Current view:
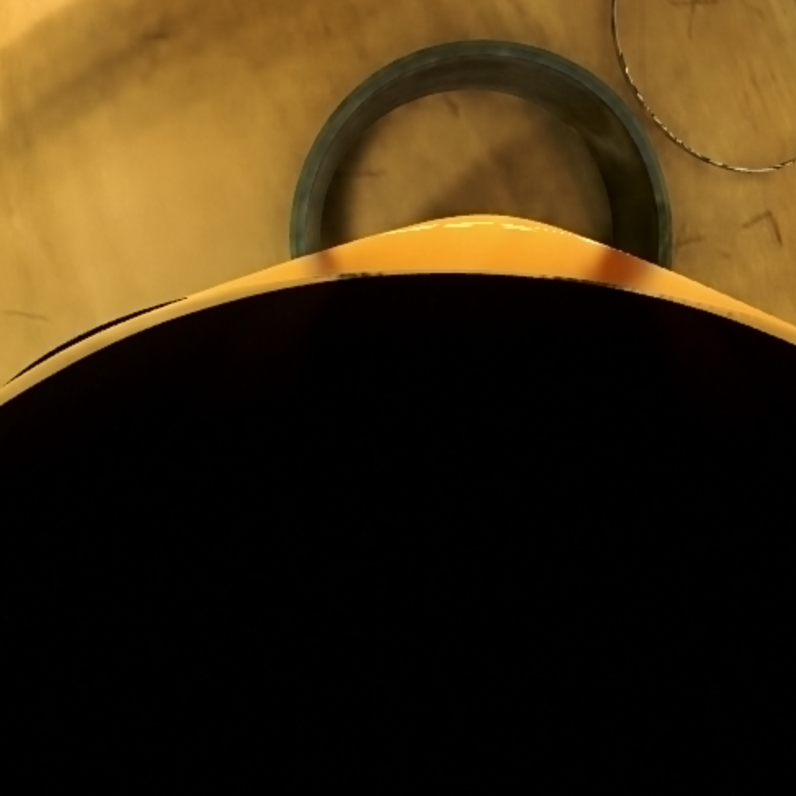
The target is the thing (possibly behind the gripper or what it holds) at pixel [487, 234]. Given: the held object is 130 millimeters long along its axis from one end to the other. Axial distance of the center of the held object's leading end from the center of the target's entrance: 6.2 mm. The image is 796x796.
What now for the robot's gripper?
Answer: Swing the held object's back end 6 deg to the right, pivoting on its leading end. Shift the held object 1.2 mm to the right and 31.6 mm toward the top of the picture. Then guide it straight in.
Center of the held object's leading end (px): (484, 393)
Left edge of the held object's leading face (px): (327, 389)
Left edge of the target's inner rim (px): (303, 235)
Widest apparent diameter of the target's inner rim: 356 px
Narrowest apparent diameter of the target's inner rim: 350 px
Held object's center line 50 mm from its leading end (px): (479, 523)
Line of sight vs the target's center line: 6 deg
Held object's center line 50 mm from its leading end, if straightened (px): (523, 519)
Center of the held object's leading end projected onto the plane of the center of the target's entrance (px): (482, 384)
